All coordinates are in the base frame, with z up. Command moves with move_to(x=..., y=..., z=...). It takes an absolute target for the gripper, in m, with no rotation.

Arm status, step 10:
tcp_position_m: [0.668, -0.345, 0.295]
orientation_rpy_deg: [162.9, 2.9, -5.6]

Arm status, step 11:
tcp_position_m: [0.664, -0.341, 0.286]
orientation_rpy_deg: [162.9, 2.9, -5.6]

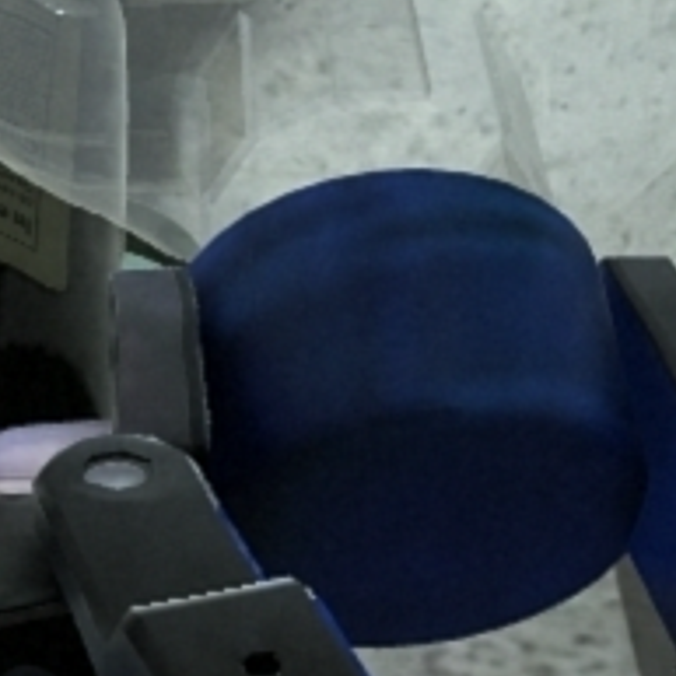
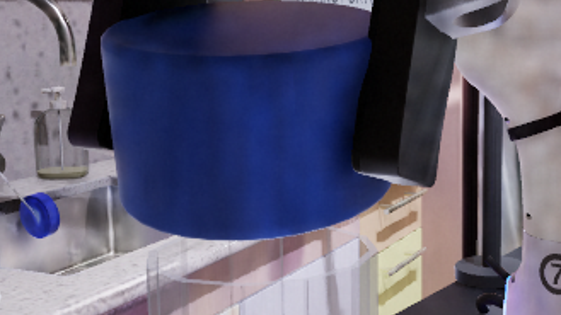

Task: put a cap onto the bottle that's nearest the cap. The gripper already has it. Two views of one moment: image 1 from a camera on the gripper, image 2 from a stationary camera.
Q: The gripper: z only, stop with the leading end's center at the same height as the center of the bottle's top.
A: move_to(x=0.664, y=-0.341, z=0.275)
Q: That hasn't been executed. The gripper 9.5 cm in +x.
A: move_to(x=0.759, y=-0.341, z=0.286)
